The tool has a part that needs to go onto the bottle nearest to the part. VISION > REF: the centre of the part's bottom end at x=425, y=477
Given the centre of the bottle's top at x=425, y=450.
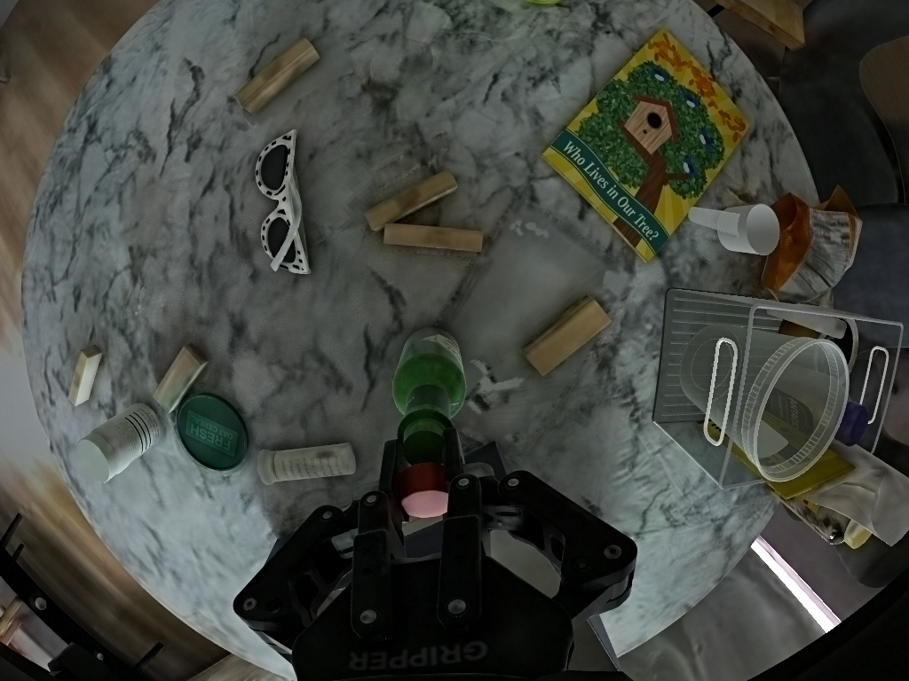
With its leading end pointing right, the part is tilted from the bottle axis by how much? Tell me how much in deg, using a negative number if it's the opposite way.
-7

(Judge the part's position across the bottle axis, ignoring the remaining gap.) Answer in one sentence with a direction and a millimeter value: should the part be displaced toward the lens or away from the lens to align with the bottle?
It should be displaced 10.3 mm toward the lens.

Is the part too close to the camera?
No.

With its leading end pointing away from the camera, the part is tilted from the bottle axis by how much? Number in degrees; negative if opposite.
-23

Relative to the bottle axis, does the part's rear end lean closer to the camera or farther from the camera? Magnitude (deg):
farther, 23°
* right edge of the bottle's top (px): x=447, y=452
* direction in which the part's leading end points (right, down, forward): [-0.12, -0.59, 0.80]
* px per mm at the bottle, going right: 2.2
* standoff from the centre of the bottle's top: 6.6 mm
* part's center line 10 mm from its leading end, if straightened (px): x=425, y=489
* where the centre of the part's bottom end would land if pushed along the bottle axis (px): x=426, y=470
